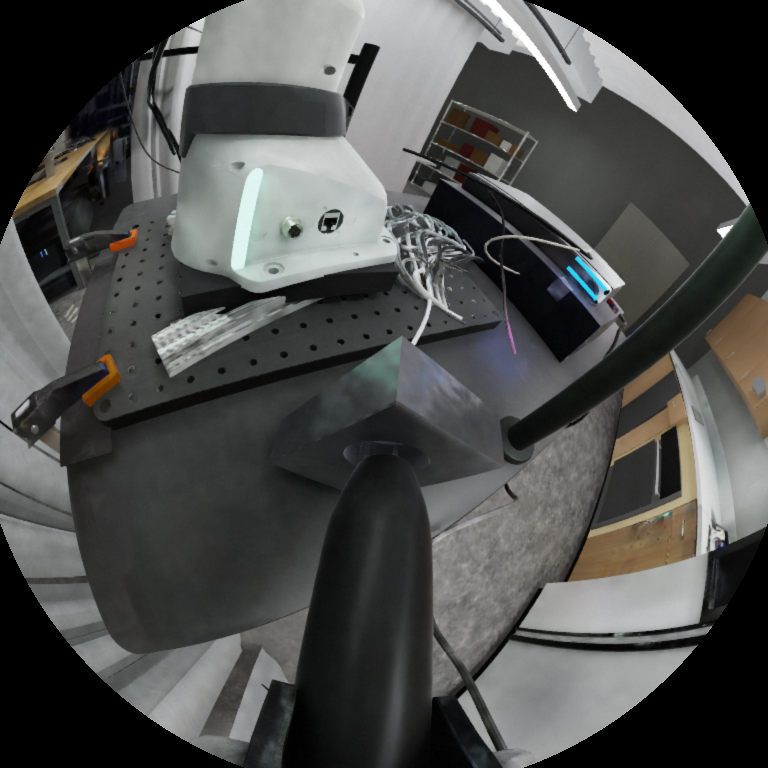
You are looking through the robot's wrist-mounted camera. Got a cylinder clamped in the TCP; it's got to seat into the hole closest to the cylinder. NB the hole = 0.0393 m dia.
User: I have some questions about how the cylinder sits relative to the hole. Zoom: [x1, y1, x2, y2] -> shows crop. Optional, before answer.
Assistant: [210, 378, 600, 768]
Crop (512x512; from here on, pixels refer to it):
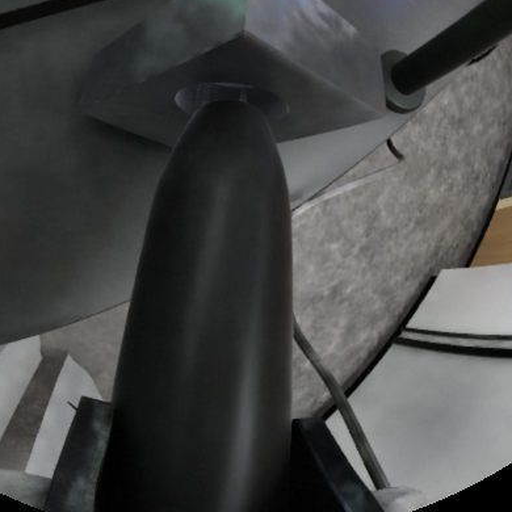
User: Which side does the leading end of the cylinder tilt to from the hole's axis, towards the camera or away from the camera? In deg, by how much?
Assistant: away, 21 degrees
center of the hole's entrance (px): [231, 107]
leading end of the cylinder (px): [229, 121]
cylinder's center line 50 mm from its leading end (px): [215, 262]
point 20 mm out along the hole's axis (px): [225, 163]
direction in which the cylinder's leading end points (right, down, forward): [0.08, -0.54, 0.84]
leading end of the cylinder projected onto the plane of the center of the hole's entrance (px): [231, 107]
